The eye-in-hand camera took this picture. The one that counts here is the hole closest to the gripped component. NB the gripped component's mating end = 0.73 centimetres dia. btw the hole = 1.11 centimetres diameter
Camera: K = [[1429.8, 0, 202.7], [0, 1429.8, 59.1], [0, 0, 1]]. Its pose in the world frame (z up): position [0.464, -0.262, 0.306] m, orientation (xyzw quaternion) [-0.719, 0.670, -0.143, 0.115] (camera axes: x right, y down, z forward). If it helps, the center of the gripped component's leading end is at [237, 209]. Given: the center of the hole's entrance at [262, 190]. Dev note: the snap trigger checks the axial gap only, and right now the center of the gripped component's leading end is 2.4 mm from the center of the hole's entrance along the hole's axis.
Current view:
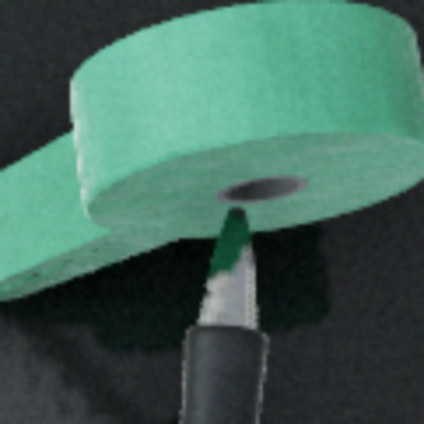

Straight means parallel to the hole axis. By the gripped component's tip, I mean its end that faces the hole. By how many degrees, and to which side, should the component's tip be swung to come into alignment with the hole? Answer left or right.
13 degrees, left
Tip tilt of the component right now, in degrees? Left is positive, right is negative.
-13°
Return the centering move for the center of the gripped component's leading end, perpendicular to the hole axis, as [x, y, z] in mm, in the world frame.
[0.8, -4.0, 0.4]
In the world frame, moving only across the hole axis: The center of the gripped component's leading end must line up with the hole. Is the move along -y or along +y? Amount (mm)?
-y, 4.0 mm
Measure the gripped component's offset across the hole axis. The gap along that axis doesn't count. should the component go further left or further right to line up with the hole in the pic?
further right
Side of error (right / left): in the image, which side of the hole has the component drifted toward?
Left
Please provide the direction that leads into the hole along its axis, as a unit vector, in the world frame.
[0.98, 0.20, 0.00]
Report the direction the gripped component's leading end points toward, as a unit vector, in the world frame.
[1.00, -0.03, 0.00]
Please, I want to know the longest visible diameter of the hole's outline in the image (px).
75 px
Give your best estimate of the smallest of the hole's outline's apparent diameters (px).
19 px
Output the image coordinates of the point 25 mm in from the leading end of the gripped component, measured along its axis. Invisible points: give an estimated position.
[223, 381]
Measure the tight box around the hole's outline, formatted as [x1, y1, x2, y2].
[225, 178, 299, 201]
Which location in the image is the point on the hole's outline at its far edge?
[263, 199]
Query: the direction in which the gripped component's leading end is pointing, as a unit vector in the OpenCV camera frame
[0.09, -0.93, 0.36]
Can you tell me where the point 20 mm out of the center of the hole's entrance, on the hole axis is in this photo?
[284, 324]
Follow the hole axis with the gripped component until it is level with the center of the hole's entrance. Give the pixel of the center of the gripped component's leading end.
[234, 194]
